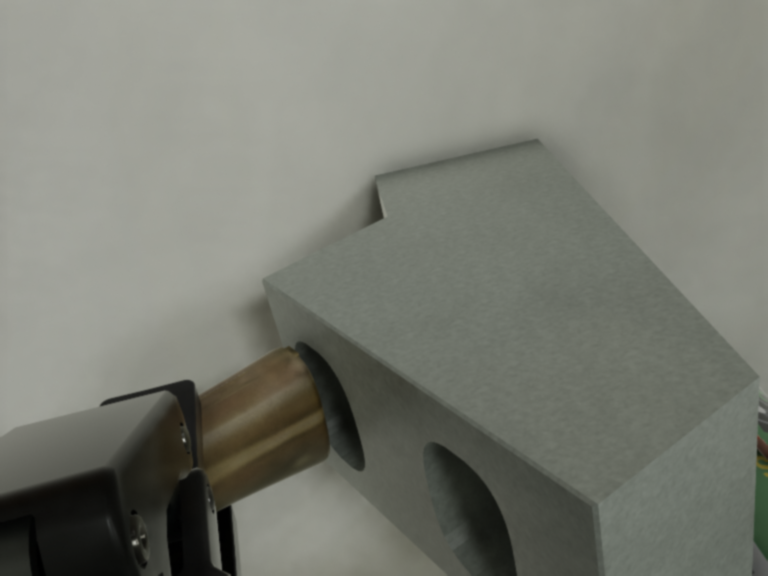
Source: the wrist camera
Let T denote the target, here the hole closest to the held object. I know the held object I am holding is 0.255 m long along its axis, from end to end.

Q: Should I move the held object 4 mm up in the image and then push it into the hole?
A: No. That move goes the wrong way. Tilt the held object's tail end 3° down in the image and 3° farther from the camera, pivoting on its leading end. Move the held object 4 mm down in the image. Then slide it straight in.
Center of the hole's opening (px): (329, 407)
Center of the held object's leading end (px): (307, 402)
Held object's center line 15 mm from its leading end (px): (256, 428)
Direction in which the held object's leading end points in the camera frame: [0.80, -0.37, 0.46]
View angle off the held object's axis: 71°
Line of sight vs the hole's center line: 73°
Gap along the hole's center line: 4 mm
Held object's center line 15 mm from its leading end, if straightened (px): (256, 431)
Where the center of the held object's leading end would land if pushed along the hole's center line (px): (321, 393)
